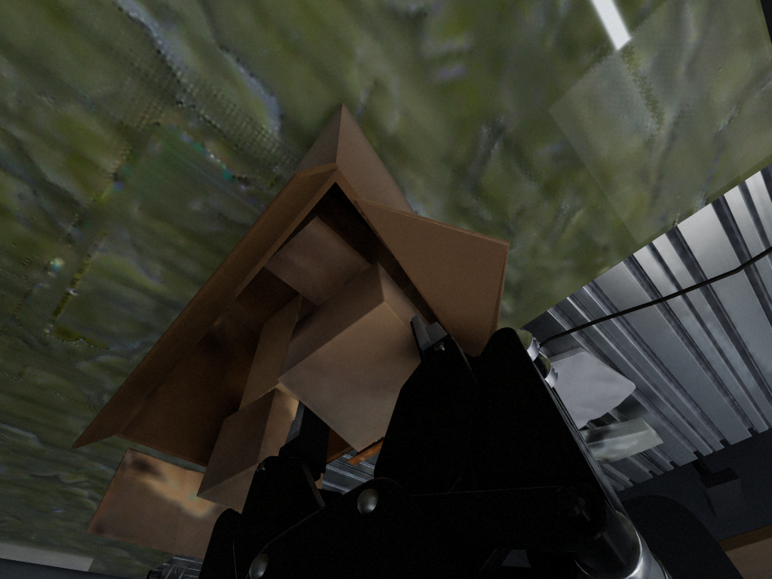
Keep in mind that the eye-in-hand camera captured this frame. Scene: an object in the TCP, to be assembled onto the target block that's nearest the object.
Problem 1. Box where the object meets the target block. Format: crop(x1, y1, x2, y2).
crop(140, 170, 460, 490)
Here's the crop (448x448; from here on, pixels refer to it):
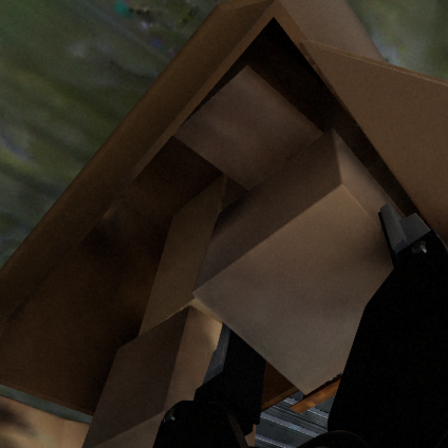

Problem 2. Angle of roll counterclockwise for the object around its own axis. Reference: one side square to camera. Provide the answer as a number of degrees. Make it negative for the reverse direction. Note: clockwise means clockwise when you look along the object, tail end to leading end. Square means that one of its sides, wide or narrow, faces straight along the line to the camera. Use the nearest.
+36

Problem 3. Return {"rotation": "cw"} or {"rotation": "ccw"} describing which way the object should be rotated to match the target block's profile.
{"rotation": "ccw"}

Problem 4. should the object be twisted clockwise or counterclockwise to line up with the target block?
counterclockwise

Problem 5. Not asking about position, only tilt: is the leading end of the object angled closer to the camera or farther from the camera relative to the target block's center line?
Farther

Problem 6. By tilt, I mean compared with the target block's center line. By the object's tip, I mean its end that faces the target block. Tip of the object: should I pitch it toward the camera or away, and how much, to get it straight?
Toward, 14°

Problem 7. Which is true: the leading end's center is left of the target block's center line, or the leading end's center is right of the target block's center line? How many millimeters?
Right, 33.8 mm

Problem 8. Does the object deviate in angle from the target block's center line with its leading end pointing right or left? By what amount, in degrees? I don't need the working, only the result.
Right, 1°

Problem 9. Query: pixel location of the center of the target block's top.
(248, 134)

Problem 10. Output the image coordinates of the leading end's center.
(317, 219)

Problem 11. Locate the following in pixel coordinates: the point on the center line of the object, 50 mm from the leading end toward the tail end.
(321, 290)

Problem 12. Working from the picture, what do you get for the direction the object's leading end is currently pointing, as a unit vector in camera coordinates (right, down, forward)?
[-0.08, -0.38, 0.92]

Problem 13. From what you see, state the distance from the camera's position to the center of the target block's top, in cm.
26.6 cm

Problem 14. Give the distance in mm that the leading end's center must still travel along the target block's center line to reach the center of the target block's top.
64.2 mm

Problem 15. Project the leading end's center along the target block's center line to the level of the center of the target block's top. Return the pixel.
(313, 137)

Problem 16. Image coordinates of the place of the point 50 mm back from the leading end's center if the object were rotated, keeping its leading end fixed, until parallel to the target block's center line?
(322, 317)

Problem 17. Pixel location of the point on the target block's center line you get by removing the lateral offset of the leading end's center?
(236, 217)

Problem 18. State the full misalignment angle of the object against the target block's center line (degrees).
14°
